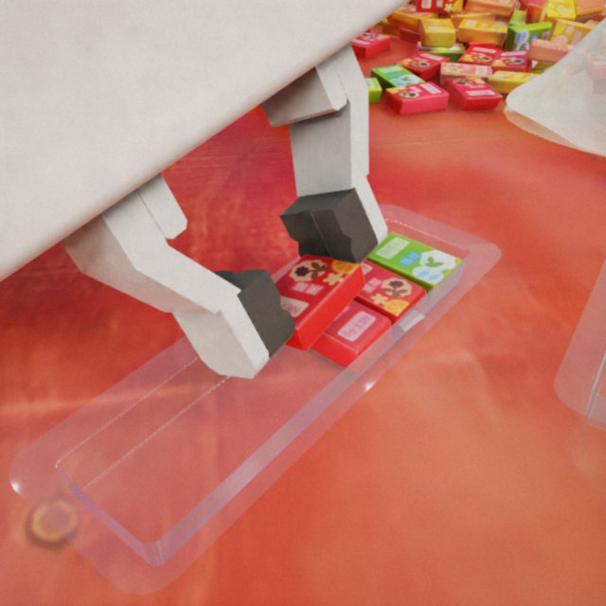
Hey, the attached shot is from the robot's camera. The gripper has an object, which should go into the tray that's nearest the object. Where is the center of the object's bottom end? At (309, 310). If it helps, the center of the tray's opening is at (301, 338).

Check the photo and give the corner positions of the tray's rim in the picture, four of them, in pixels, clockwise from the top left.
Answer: (53, 464), (388, 217), (471, 251), (149, 549)
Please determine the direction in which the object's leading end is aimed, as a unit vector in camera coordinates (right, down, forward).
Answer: [0.25, 0.78, 0.58]
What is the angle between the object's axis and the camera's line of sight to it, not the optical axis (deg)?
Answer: 54°
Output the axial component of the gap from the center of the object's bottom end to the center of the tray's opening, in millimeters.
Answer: 9.0 mm
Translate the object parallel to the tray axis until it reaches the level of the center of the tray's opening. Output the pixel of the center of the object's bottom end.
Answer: (309, 339)
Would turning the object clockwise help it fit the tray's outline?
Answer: Yes.
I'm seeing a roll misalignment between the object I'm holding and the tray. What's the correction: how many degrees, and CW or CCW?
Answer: 2° CW
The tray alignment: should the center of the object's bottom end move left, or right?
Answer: left
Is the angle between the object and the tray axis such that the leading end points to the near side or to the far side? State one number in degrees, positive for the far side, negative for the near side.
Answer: -2
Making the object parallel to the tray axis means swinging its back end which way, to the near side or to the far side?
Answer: near side
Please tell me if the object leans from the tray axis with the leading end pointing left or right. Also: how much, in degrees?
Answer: right, 15°
